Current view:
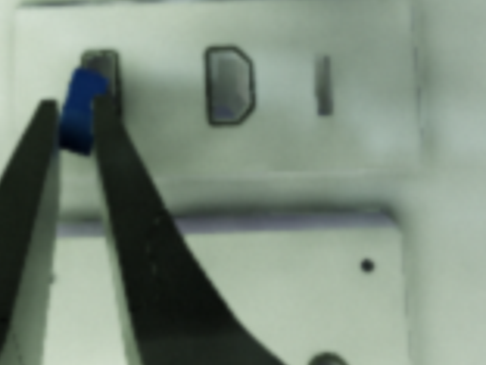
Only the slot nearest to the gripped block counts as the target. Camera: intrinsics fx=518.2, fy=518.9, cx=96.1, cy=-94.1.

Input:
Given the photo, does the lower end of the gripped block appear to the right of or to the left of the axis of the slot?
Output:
left
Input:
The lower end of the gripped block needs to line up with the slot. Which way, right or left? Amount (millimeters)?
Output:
5.5 mm right
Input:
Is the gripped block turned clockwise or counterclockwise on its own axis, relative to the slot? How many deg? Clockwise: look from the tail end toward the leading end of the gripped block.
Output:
19° clockwise
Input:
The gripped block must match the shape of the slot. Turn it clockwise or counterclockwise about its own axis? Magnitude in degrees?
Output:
19° counterclockwise
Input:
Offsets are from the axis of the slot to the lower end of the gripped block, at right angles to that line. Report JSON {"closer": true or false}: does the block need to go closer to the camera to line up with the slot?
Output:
{"closer": true}
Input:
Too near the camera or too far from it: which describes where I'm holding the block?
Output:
Too far from it.
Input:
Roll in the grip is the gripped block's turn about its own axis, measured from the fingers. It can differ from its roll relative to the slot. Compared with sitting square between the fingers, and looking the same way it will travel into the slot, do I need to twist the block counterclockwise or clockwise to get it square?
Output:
counterclockwise
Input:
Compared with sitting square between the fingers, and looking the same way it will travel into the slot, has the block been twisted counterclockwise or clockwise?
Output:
clockwise
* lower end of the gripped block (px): (81, 99)
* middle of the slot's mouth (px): (101, 90)
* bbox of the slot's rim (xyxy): [86, 56, 115, 126]
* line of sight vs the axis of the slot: 16°
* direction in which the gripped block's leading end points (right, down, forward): [0.01, 0.07, 1.00]
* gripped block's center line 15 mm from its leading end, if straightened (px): (78, 117)
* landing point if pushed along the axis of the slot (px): (81, 98)
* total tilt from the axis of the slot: 0°
